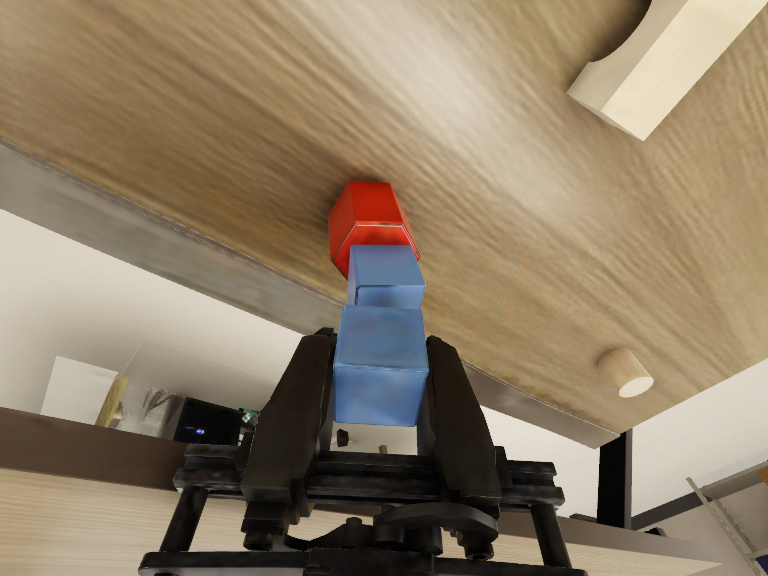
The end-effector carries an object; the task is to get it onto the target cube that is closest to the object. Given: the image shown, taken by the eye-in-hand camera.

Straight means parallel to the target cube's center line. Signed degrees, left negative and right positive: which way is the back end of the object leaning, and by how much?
-8°

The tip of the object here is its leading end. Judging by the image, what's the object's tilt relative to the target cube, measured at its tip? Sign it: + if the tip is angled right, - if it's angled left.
8°
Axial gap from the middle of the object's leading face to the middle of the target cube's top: 1.27 cm
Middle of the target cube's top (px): (387,312)

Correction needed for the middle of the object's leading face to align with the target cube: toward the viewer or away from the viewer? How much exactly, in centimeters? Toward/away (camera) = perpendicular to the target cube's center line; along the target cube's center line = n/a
0.07 cm away
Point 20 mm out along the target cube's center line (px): (395,349)
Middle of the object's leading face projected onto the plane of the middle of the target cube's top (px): (375,313)
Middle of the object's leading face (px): (379,336)
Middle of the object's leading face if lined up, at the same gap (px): (392,335)

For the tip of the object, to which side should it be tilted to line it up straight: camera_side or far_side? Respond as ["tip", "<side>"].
["tip", "camera_side"]

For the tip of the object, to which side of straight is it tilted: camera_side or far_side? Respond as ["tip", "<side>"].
["tip", "far_side"]
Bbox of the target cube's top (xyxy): [351, 285, 426, 338]
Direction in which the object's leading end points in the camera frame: [0.01, -0.58, 0.81]

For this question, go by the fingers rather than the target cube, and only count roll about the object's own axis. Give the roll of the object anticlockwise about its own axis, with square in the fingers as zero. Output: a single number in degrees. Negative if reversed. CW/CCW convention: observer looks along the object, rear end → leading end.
0

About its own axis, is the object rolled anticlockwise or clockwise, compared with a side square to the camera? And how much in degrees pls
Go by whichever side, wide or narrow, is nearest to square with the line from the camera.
3° clockwise
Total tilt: 10°
